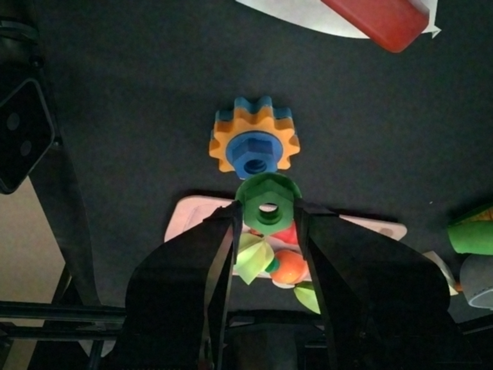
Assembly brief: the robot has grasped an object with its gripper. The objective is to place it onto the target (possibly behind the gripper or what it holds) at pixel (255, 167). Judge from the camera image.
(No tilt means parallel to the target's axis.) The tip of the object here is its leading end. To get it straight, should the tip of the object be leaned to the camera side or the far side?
Lean it 23° to the camera side.

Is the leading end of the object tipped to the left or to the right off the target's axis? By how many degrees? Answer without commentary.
1 deg right

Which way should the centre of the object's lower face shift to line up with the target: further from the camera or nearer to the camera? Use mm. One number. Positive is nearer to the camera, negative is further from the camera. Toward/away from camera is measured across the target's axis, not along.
-0.3
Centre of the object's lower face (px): (268, 200)
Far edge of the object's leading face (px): (269, 227)
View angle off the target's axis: 49 deg
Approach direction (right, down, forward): [-0.03, -0.79, 0.61]
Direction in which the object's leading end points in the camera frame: [0.03, -0.49, 0.87]
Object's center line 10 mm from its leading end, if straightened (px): (269, 217)
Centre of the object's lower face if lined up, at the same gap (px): (257, 201)
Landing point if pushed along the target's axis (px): (265, 166)
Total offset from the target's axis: 5.6 mm
